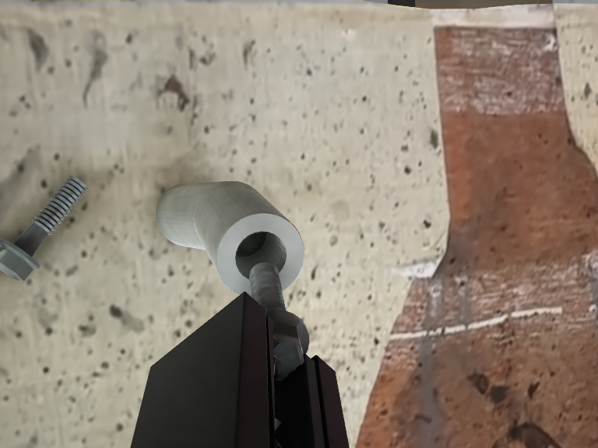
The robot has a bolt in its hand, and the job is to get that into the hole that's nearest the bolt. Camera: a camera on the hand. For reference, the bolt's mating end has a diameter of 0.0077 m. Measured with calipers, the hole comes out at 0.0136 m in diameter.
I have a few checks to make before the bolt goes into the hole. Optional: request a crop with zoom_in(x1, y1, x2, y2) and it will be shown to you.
zoom_in(180, 200, 320, 340)
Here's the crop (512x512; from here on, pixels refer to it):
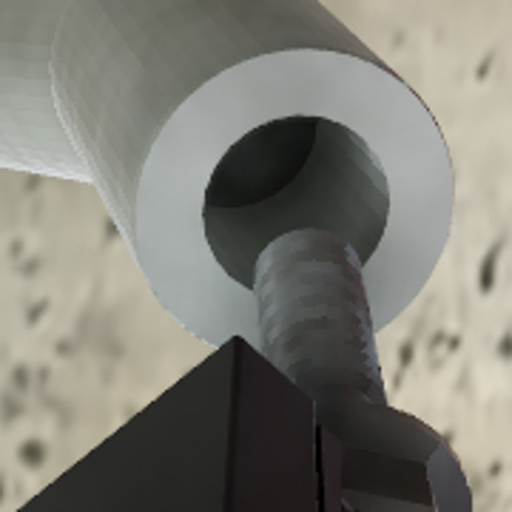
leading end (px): (307, 277)
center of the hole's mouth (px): (297, 207)
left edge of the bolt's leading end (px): (252, 278)
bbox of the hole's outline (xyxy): [202, 114, 390, 299]
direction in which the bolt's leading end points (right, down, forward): [-0.12, -0.40, 0.91]
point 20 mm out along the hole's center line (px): (368, 299)
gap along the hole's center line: 1.9 mm
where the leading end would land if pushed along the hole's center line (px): (301, 269)
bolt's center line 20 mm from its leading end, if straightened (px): (380, 377)

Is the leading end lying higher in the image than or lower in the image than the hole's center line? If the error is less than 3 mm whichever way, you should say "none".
lower

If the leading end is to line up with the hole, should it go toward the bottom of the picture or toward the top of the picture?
up

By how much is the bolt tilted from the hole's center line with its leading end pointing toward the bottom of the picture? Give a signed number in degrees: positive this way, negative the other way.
-8.9

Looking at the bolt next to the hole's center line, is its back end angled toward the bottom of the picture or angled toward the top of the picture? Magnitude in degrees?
down, 8.9°

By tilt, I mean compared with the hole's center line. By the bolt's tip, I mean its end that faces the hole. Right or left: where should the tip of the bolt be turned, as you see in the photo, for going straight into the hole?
left

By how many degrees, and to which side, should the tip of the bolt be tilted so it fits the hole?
9.2° to the left
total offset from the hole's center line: 4.6 mm
